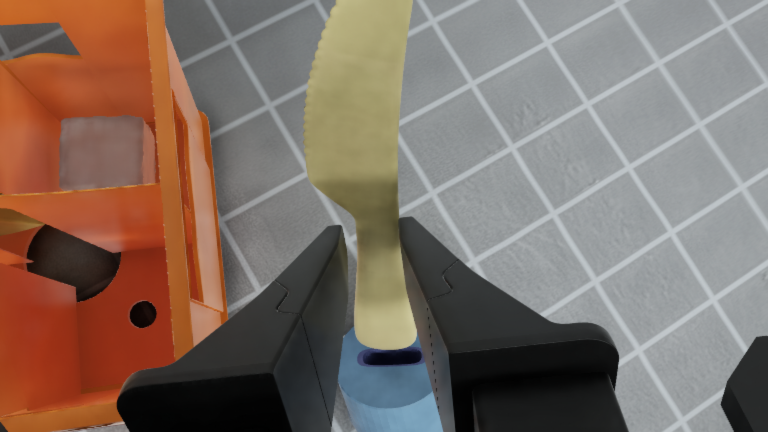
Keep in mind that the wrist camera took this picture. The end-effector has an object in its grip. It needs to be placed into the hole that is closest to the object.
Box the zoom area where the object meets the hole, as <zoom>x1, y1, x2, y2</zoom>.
<zoom>220, 90, 530, 400</zoom>
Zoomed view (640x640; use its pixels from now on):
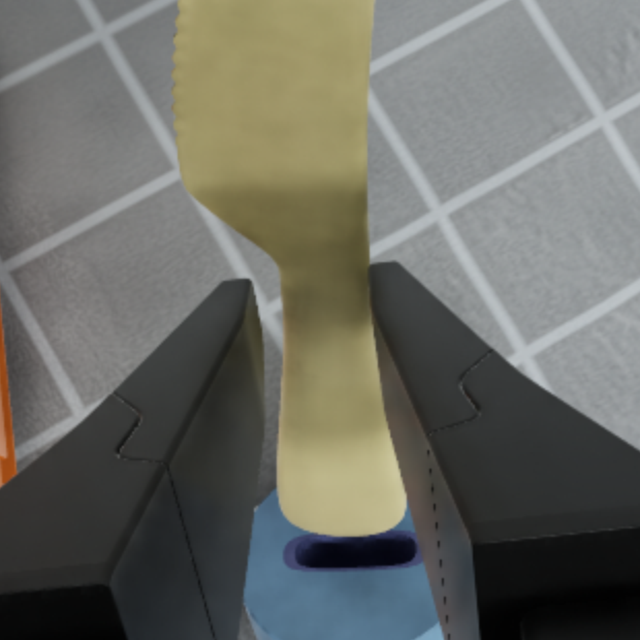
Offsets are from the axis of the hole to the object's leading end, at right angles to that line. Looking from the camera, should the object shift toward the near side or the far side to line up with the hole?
Far side
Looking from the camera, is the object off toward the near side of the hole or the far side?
Near side
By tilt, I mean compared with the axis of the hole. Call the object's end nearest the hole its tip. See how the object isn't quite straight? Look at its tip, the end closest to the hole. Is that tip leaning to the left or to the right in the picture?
Left
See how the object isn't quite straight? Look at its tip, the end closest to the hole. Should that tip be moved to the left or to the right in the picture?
Right
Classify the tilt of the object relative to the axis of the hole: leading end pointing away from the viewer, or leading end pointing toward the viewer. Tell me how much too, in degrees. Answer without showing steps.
15 degrees away
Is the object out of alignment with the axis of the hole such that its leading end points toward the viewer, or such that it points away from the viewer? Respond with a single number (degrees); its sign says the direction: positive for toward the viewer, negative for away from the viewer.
-15
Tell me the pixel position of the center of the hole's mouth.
(355, 550)
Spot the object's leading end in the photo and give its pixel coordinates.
(345, 528)
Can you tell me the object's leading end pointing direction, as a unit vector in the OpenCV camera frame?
[0.04, 0.53, 0.85]
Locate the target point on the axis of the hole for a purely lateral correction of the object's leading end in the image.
(344, 507)
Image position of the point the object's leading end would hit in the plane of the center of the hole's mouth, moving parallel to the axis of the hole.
(356, 571)
